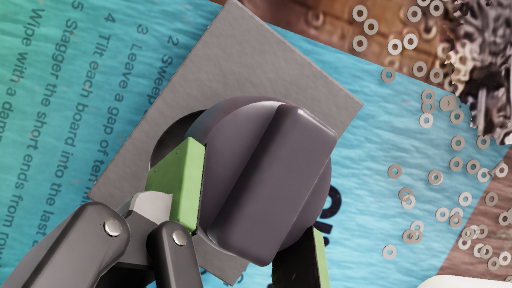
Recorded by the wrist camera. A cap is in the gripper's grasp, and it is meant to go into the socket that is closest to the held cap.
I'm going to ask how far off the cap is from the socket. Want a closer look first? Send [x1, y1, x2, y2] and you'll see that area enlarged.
[130, 8, 410, 288]
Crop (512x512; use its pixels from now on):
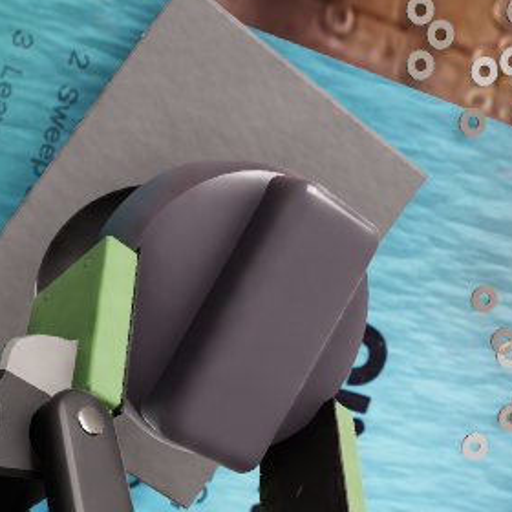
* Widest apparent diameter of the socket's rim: 233 px
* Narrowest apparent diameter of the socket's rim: 225 px
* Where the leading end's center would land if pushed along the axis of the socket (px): (186, 268)
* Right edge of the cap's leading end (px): (332, 286)
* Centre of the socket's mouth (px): (153, 300)
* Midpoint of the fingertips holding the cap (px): (206, 342)
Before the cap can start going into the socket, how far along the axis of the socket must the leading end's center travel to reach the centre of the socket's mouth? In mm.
Unclear when looking along the axis: about 39 to 62 mm. A side view would help.
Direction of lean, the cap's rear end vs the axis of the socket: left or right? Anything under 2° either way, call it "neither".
Right
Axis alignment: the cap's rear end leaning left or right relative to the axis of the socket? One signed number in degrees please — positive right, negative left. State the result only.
+15
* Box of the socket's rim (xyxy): [35, 184, 265, 411]
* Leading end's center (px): (214, 298)
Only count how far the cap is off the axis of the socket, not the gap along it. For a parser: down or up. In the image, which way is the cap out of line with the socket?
up
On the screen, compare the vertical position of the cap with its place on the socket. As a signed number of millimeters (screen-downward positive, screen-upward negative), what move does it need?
+8.5 mm
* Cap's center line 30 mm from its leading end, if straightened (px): (244, 330)
